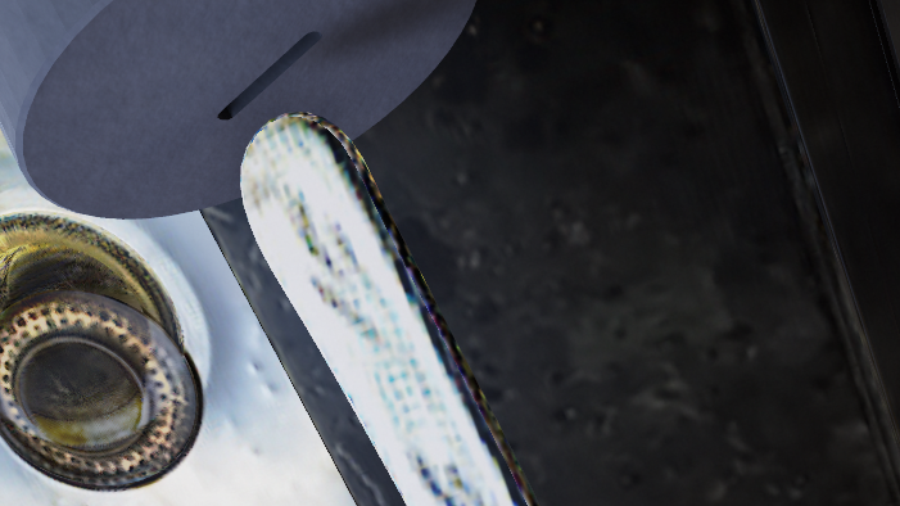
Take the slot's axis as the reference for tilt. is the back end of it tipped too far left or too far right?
left
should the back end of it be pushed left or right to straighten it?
right
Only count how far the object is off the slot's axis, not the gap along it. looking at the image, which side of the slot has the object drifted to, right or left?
left
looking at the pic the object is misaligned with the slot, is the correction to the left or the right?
to the right
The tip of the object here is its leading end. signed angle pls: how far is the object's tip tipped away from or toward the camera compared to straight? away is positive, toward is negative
-5°
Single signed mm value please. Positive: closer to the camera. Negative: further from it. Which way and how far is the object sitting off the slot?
3.9
